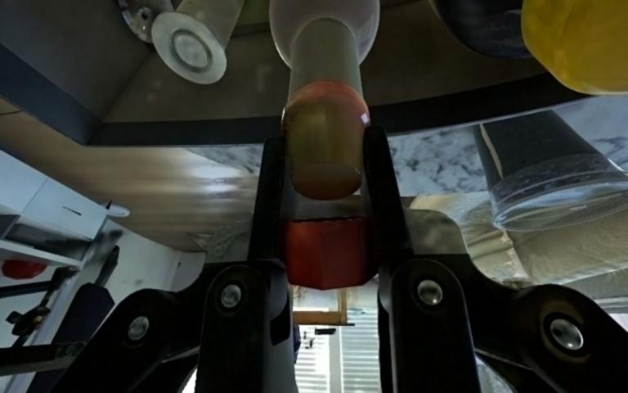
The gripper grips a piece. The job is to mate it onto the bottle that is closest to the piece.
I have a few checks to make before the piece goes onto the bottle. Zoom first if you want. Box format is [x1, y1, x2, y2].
[260, 120, 440, 300]
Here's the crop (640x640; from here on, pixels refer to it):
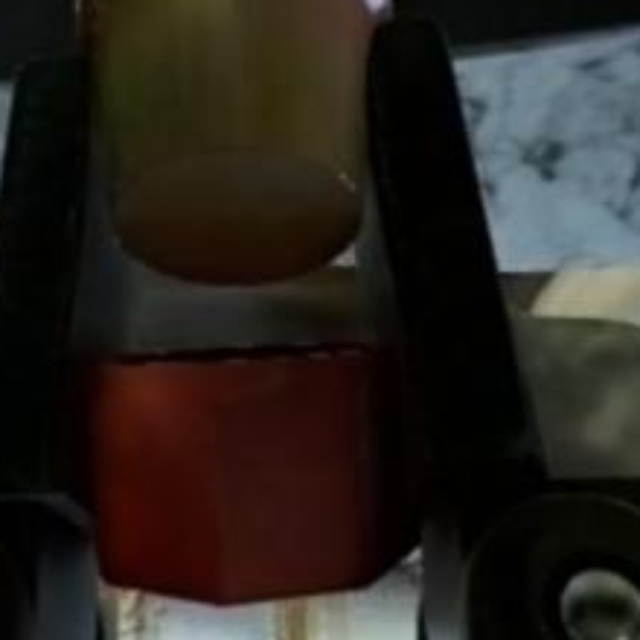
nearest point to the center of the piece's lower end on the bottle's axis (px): (237, 310)
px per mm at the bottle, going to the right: 13.9
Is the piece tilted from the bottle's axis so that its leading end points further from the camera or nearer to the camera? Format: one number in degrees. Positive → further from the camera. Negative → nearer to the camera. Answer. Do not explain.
-27
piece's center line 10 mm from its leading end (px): (248, 486)
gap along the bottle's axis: 7 mm
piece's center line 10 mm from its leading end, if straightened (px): (241, 485)
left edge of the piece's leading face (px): (83, 360)
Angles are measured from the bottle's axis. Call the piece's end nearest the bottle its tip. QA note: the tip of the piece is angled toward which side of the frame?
Left
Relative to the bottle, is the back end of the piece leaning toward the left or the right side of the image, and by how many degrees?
Toward the right side, 3 degrees
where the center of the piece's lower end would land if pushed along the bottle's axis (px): (238, 273)
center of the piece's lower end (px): (239, 351)
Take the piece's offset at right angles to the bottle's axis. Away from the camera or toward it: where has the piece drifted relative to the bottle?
Away from it
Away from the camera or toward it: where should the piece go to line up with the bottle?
Toward it
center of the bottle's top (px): (236, 227)
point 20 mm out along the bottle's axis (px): (240, 512)
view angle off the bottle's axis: 57°
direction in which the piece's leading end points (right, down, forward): [-0.06, -1.00, 0.05]
